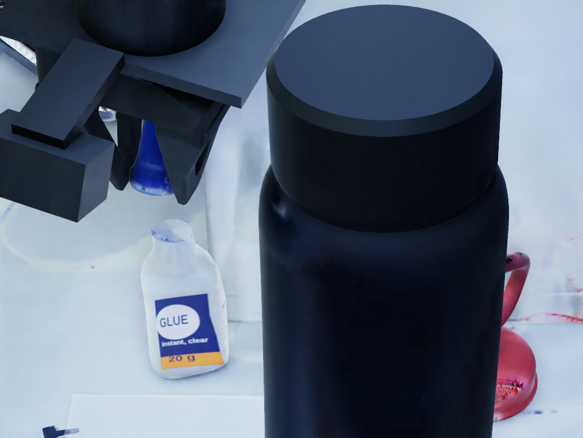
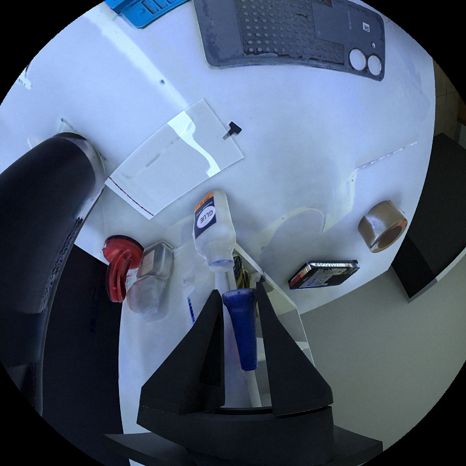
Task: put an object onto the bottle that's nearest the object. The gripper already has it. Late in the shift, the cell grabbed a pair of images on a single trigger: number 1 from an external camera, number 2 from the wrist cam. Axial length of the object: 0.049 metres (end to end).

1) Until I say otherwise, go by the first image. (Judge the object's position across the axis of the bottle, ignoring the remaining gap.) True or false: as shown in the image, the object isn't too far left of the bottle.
False
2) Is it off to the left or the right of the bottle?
left
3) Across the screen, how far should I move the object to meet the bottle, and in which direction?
5 mm to the right
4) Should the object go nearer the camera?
Yes
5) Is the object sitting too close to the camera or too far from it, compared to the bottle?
Too far
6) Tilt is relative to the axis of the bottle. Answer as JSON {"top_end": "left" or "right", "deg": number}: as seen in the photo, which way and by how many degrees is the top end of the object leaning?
{"top_end": "right", "deg": 7}
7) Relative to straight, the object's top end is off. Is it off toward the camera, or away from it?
away
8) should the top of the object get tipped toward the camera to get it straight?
yes
